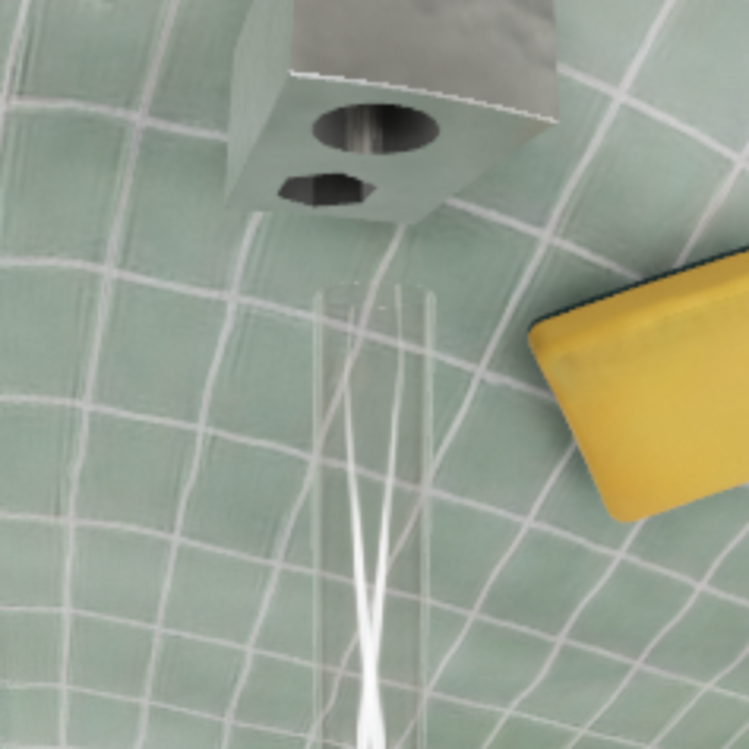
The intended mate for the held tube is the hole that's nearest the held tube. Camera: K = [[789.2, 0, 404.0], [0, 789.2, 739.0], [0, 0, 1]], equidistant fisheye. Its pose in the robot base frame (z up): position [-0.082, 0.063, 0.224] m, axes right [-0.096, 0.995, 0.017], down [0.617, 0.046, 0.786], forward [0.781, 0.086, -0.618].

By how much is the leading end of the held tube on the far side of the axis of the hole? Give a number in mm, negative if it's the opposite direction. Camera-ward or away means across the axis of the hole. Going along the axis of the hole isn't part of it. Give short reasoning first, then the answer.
Leading end at (374, 294), hole at (375, 130)
Gap along the axis ≈ 28.5 mm
Pushed straight in, it lands at (377, 144)
Its miss has a component of 14.3 px away from the camera
Scale that way ≈ 2.34 px/mm
Offset = 14.3 / 2.34 = 6.1 mm
Answer: 6.1
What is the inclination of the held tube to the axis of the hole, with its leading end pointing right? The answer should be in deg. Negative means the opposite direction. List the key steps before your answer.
Leading end at (374, 294)
50 mm back along its center line: (370, 584)
If it were straight, that would be at (372, 585)
The difference has a component of 1.3 px left
At about 5.89 px/mm, that's 1.3 / 5.89 = 0.2 mm
Its rear end leans asin(0.2 / 50) = 0° that way
Answer: 0
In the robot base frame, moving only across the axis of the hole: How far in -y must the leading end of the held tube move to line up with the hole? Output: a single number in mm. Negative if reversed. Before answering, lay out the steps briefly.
Move right ≈ -0.3 mm, along [-0.06, 1.00, -0.01]
Move away from the camera ≈ -6.1 mm, along [0.55, 0.03, -0.83]
y: -0.3 × 1.0 + -6.1 × 0.03 = -0.5 mm
Answer: 0.5
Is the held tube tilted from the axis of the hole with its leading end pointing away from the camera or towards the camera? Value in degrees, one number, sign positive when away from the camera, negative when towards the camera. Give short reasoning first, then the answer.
If it were straight, the held tube would be seen about 76° from end-on
It's seen about 77° from end-on
Its rear end leans 77 - 76 = 1° away from the camera, so its leading end points towards the camera
Answer: -1
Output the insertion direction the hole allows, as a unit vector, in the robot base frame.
[-0.83, -0.06, -0.55]
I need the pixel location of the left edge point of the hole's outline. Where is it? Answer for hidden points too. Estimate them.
(311, 131)
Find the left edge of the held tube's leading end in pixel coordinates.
(314, 294)
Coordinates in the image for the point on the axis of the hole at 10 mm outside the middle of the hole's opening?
(374, 182)
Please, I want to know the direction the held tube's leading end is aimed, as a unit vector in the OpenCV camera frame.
[0.02, -0.94, -0.33]
